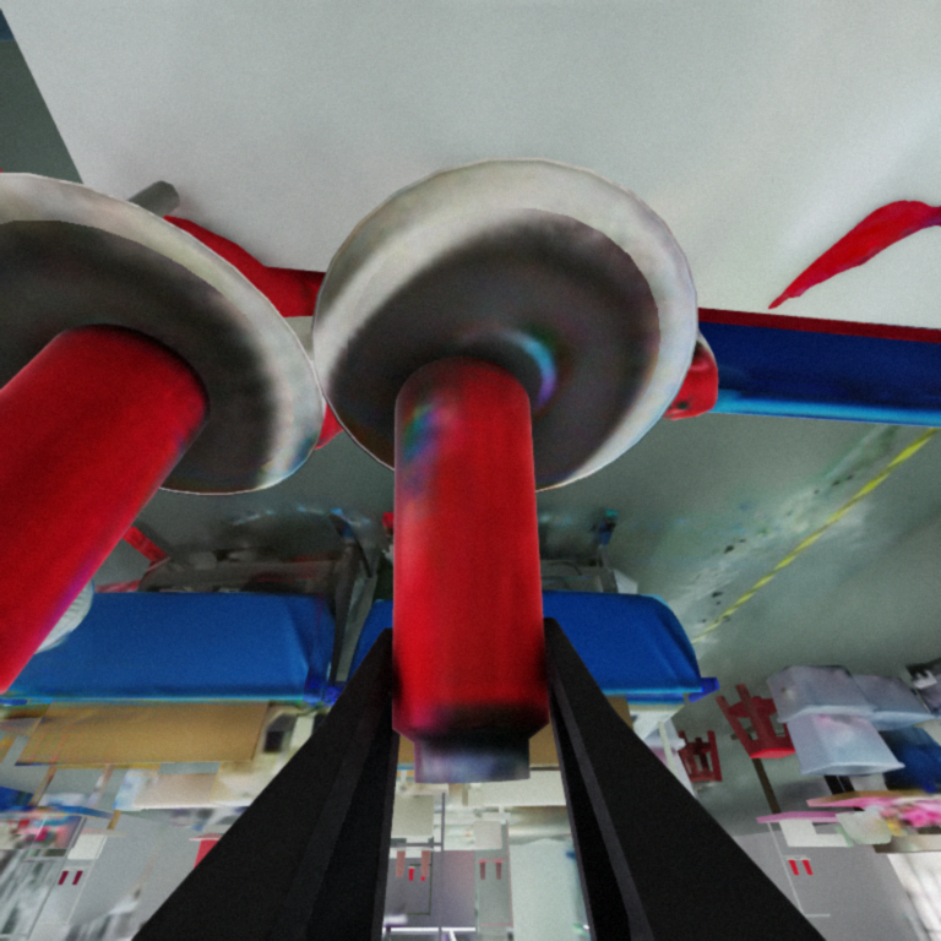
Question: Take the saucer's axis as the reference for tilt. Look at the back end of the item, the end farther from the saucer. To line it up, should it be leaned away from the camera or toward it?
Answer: Toward it
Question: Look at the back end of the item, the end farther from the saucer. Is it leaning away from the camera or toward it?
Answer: Away
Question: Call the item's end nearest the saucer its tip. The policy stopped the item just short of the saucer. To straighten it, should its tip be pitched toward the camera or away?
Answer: Its tip should be pitched away from the camera.
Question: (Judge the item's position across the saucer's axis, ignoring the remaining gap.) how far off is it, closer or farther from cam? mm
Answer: farther, 5 mm
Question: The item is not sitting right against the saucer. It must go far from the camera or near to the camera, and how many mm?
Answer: Near to the camera, by 5 mm.
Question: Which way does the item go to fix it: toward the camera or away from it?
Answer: Toward the camera, 5 mm.
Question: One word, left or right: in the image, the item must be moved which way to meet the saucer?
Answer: right
